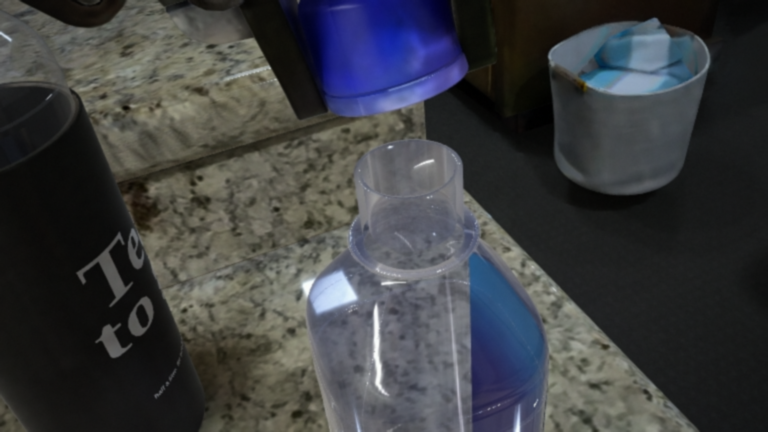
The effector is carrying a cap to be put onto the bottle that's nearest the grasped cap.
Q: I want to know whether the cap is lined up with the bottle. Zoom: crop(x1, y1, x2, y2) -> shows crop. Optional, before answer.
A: crop(260, 0, 610, 350)
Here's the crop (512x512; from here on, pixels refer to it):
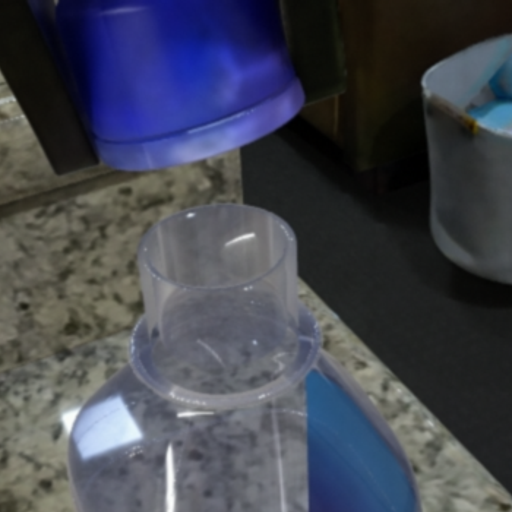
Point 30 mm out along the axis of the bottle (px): (200, 67)
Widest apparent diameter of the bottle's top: 160 px
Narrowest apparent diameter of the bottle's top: 90 px
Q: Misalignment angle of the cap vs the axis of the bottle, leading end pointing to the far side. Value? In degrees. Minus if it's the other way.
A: -11
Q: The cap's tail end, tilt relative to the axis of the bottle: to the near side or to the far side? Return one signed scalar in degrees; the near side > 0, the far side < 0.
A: -11
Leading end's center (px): (201, 126)
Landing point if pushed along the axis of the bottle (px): (212, 245)
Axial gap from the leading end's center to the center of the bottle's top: 20.8 mm
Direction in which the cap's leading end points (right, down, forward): [0.28, 0.85, 0.44]
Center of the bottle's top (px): (216, 246)
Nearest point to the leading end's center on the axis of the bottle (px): (205, 127)
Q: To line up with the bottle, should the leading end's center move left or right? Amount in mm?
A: Right, 0.6 mm
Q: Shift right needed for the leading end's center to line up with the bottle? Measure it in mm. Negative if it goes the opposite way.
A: 0.6
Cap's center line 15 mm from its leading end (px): (171, 24)
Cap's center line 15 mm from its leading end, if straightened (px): (192, 26)
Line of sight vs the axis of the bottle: 56 degrees
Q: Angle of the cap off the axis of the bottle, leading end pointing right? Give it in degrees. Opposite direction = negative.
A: 11
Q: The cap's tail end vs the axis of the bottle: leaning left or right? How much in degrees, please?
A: Left, 11 degrees
